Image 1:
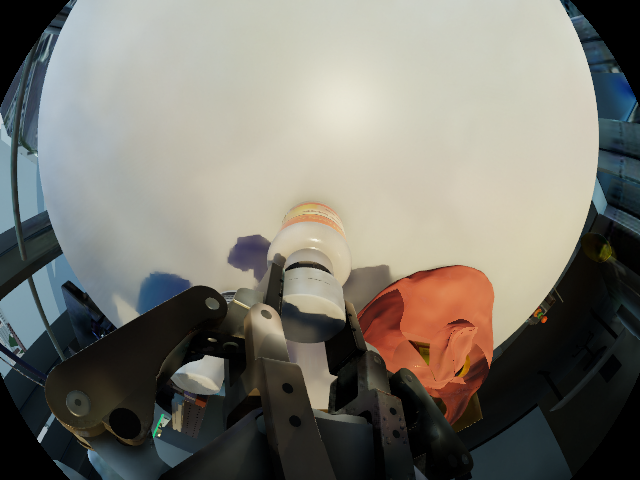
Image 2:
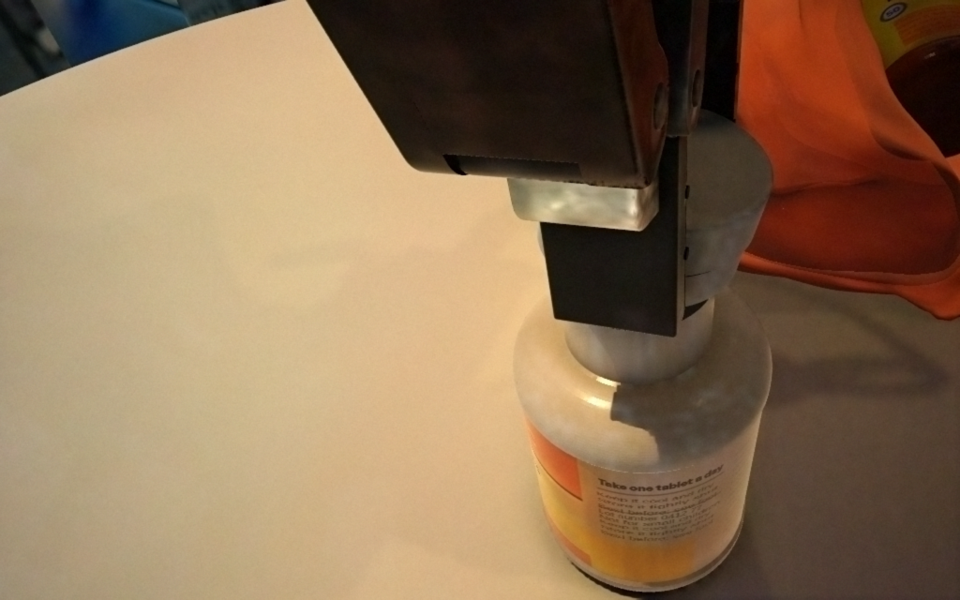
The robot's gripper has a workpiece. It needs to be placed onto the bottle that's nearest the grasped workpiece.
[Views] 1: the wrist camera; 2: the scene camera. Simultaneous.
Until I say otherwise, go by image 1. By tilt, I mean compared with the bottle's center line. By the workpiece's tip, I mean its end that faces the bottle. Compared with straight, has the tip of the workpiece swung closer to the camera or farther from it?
closer
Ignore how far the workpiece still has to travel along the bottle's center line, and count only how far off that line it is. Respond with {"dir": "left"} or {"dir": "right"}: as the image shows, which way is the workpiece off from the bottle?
{"dir": "right"}
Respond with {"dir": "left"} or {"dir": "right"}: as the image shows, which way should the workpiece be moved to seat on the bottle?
{"dir": "left"}
